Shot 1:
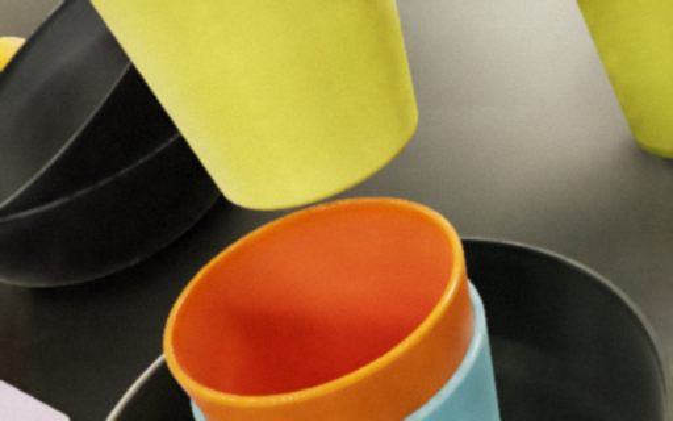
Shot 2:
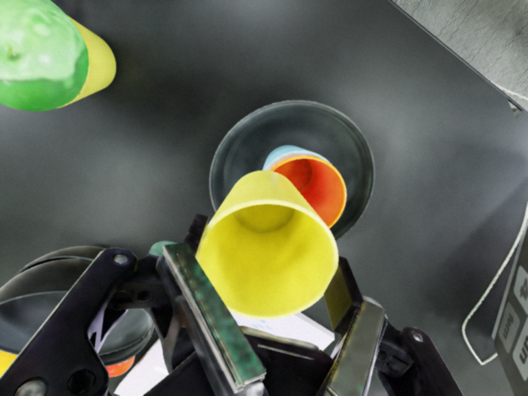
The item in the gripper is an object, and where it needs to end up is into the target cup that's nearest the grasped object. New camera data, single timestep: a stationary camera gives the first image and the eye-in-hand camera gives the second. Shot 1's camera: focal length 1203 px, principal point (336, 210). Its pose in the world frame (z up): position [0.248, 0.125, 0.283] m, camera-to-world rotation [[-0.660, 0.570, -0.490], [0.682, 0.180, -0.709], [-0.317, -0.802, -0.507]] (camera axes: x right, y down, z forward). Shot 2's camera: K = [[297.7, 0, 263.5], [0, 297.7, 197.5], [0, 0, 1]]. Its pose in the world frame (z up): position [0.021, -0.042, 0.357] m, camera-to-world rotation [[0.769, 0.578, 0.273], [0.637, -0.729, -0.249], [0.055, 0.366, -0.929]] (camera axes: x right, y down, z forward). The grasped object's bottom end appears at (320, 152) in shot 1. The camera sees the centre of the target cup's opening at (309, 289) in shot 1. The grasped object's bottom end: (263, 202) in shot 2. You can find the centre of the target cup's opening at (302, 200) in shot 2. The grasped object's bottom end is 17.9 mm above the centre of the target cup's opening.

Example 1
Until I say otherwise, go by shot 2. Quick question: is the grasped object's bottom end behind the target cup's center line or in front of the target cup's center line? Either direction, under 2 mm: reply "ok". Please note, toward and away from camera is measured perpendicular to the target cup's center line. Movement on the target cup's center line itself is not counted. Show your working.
Shot 2: leading end at (263, 202), target cup at (302, 200)
Shot 1: leading end at (320, 152), target cup at (309, 289)
Let g be the gap along the axis, d the offset away from shot 2's camera, and s the offset to the right in shot 2
s ≈ -31.1 mm
In shot 2 it looks -11.1 mm out along the axis: 0.41 g + 0.9 d + 0.13 s = -11.1
In shot 1 it looks 31.8 mm out along the axis: 0.83 g + 0.01 d - 0.55 s = 31.8
Solving: g = 17.9 mm, d = -16.0 mm
Answer: In front
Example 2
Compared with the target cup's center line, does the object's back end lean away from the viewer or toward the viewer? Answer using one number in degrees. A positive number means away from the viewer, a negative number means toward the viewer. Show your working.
If it were straight, the object would be seen about 23° from end-on
It's seen about 24° from end-on
Its back end leans 24 - 23 = 1° away from the viewer, so its leading end points toward the viewer
Answer: +1
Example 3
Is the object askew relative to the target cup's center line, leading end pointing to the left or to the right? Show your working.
Leading end at (263, 202)
50 mm back along its center line: (265, 234)
If it were straight, that would be at (268, 231)
The difference has a component of 3.3 px to the left
At about 1.55 px/mm, that's 3.3 / 1.55 = 2.1 mm
Its back end leans asin(2.1 / 50) = 2° that way, so its leading end points to the right
Answer: Right
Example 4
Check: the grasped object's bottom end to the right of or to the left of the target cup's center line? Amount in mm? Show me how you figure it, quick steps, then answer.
Leading end at (263, 202), target cup at (302, 200)
Gap along the axis ≈ 17.9 mm
Pushed straight in, it lands at (262, 194)
Its miss has a component of 36.1 px to the left
Scale that way ≈ 1.16 px/mm
Offset = 36.1 / 1.16 = 31.1 mm
Answer: Left, 31.1 mm
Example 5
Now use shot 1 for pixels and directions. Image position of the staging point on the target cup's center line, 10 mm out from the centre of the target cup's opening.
(295, 257)
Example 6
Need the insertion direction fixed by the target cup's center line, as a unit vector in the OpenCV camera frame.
[0.32, 0.80, 0.51]
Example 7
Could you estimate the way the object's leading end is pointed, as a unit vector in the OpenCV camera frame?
[0.35, 0.81, 0.47]
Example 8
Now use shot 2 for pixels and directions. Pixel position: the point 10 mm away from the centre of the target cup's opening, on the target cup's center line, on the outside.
(304, 204)
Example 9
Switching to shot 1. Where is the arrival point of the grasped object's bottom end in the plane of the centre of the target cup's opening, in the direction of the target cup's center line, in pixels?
(341, 207)
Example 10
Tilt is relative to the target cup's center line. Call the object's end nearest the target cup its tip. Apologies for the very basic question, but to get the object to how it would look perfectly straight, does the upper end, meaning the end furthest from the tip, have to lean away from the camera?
No
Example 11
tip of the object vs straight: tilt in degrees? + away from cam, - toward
-2°
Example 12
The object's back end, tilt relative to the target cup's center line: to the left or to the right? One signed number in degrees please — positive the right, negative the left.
-1
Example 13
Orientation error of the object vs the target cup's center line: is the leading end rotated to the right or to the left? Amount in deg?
Right, 1 deg
